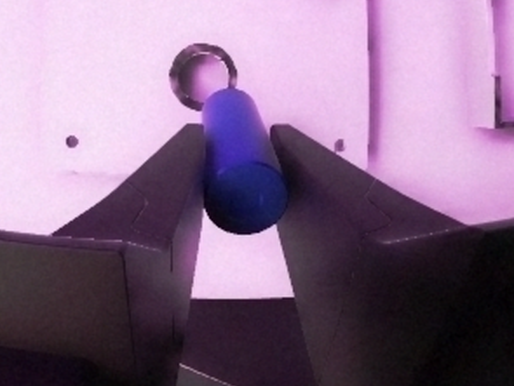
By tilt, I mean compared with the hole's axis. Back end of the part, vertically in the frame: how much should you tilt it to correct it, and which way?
16°, up

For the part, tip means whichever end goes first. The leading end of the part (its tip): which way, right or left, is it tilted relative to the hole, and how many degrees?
Left, 2°

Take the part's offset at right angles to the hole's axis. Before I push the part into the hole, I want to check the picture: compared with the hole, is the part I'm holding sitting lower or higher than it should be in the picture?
lower

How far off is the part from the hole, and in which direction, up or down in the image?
11.1 mm down

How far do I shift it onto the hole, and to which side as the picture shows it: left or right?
7.5 mm to the left

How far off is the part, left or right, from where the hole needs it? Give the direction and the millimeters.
7.5 mm right
